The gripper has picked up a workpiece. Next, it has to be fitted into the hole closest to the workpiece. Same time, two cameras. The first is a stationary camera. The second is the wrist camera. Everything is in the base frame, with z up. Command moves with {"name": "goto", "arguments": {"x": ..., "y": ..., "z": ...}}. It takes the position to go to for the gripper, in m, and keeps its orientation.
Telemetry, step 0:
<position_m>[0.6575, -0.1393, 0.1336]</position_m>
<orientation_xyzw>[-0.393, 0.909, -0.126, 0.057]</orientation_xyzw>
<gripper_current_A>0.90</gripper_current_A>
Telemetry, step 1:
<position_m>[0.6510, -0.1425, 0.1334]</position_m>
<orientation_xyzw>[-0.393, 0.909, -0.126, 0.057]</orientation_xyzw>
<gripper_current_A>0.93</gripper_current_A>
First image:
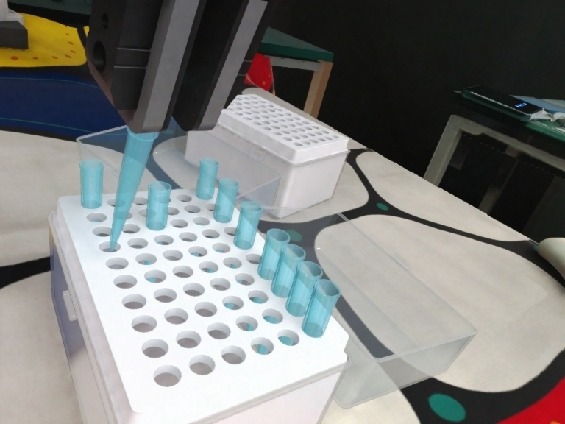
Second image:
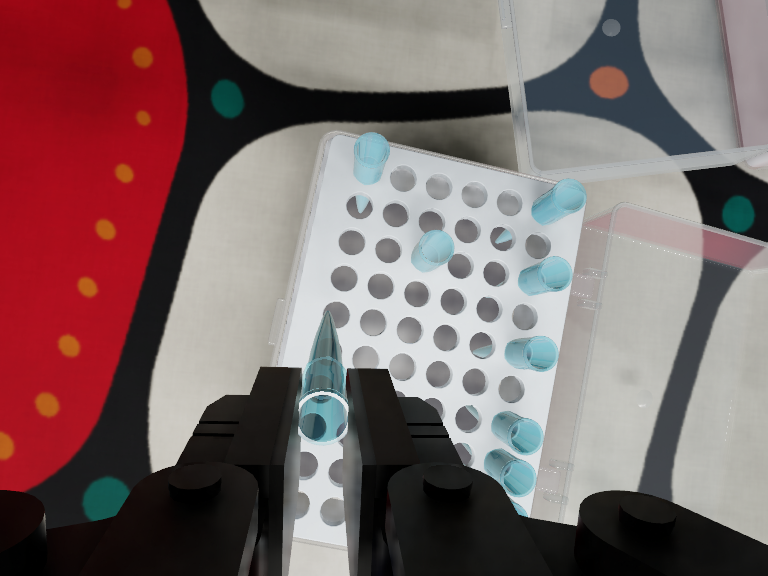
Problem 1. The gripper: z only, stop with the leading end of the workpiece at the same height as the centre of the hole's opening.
{"name": "goto", "arguments": {"x": 0.6510, "y": -0.1425, "z": 0.1266}}
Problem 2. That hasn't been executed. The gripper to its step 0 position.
{"name": "goto", "arguments": {"x": 0.6575, "y": -0.1393, "z": 0.1336}}
